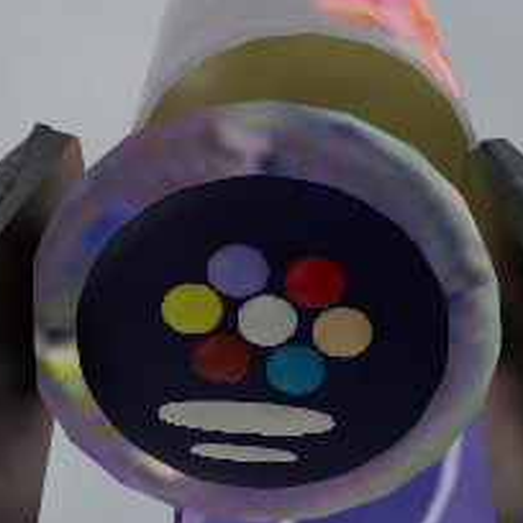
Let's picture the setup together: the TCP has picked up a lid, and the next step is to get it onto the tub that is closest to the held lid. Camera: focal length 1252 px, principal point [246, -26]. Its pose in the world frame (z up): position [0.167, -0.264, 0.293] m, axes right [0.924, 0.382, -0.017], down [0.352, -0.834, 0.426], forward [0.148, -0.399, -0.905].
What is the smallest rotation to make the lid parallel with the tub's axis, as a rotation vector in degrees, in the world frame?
[4, 2, 0]
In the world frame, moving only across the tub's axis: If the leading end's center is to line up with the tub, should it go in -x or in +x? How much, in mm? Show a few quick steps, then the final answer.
Move right ≈ 4.7 mm, along [0.91, 0.41, 0.00]
Move away from the camera ≈ 2.1 mm, along [0.41, -0.91, 0.00]
x: 4.7 × 0.91 + 2.1 × 0.41 = 5.1 mm
Answer: +x, 5.1 mm
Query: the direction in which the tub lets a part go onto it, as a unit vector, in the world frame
[0.00, 0.00, -1.00]
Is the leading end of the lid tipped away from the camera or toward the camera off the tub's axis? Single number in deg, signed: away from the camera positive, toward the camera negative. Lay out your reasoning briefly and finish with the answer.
If it were straight, the lid would be seen about 40° from end-on
It's seen about 36° from end-on
Its tail end leans 40 - 36 = 4° toward the camera, so its leading end points away from the camera
Answer: 4
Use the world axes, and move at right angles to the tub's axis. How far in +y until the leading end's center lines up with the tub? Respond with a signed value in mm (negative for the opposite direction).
0.0
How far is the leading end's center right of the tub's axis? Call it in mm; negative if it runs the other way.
-4.7
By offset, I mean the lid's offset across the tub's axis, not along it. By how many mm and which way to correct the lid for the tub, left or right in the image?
4.7 mm right
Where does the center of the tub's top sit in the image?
[302, 184]
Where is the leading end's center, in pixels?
[262, 307]
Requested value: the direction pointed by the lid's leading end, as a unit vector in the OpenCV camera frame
[0.02, -0.36, 0.93]
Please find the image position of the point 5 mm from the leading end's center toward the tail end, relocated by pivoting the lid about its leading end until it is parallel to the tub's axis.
[262, 340]
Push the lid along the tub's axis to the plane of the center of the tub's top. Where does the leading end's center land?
[263, 170]
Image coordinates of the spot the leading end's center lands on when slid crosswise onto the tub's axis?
[307, 322]
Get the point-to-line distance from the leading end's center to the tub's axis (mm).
5.1 mm
